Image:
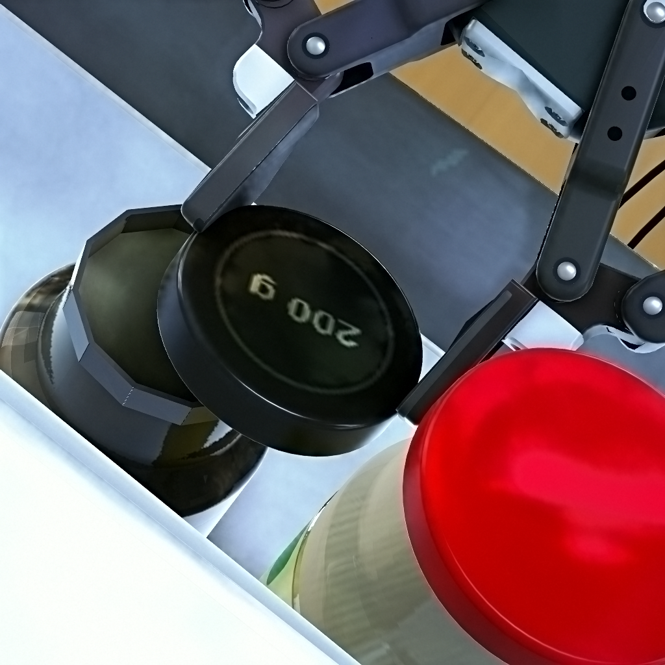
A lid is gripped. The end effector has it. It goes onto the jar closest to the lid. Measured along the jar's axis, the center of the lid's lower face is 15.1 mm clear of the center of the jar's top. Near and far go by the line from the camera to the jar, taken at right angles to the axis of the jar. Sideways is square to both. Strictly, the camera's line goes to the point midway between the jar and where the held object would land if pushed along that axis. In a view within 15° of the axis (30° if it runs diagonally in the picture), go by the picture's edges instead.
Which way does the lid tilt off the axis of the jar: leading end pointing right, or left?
left
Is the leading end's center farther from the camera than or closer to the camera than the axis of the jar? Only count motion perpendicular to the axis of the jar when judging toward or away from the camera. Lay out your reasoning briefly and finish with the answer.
Leading end at (281, 342), jar at (187, 303)
Gap along the axis ≈ 15.1 mm
Pushed straight on, it lands at (258, 374)
Its miss has a component of 20.5 px closer to the camera
Scale that way ≈ 3.69 px/mm
Offset = 20.5 / 3.69 = 5.6 mm
=> closer
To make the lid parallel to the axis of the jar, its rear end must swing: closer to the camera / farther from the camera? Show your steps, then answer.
Leading end at (281, 342)
10 mm back along its center line: (301, 315)
If it were straight, that would be at (296, 319)
The difference has a component of 6.3 px farther from the camera
At about 3.79 px/mm, that's 6.3 / 3.79 = 1.7 mm
Its rear end leans asin(1.7 / 10) = 10° that way, so its leading end points closer to the camera
=> closer
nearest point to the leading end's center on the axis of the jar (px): (207, 269)
